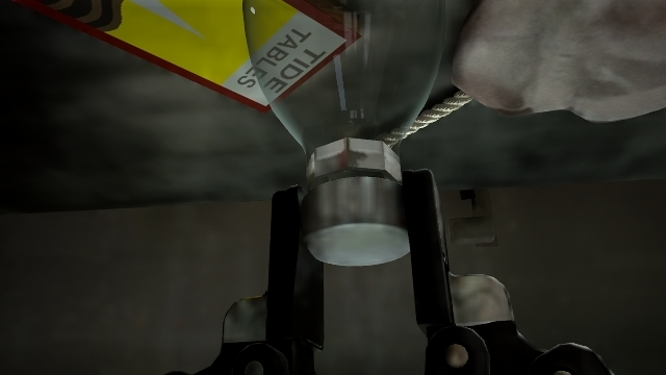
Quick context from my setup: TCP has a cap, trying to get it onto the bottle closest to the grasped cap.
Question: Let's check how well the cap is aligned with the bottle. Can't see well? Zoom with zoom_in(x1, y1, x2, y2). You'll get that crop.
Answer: zoom_in(260, 130, 420, 290)
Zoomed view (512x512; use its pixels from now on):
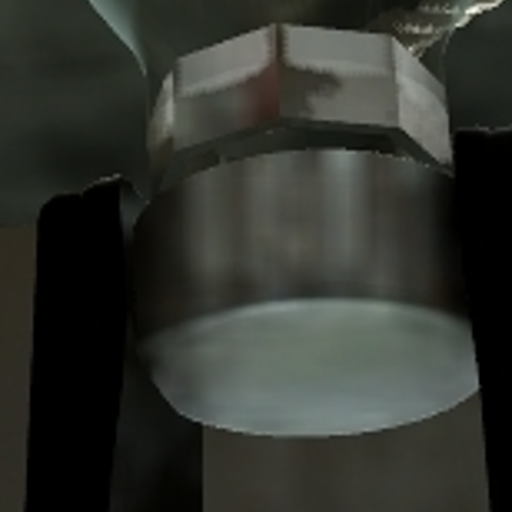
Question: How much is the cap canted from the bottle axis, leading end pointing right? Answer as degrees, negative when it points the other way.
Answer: 0
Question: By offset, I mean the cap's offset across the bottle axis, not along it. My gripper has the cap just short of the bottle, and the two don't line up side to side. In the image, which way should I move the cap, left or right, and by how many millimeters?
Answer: Left, 1 mm
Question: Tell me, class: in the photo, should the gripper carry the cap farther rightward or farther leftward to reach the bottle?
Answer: It should carry it farther leftward.
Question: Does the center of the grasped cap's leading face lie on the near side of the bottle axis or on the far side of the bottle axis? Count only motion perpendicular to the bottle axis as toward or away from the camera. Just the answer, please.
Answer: Far side
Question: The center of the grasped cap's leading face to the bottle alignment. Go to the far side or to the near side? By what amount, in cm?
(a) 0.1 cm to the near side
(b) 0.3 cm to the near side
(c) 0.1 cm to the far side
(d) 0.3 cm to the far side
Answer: b
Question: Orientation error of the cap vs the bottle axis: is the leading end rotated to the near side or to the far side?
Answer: Far side
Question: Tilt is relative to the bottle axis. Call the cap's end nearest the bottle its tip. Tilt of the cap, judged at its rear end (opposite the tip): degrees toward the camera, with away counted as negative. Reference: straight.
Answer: 2°
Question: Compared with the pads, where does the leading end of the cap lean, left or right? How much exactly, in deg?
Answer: 0°
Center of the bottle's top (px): (299, 191)
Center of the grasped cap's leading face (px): (310, 239)
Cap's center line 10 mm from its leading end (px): (316, 352)
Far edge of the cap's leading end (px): (314, 316)
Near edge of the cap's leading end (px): (306, 147)
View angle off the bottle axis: 63°
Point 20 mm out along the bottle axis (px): (311, 427)
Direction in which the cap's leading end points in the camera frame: [-0.02, -0.87, 0.49]
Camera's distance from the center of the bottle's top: 13.8 cm
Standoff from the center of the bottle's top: 0.3 cm
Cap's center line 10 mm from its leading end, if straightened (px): (316, 353)
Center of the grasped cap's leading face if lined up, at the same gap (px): (301, 224)
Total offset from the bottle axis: 0.3 cm
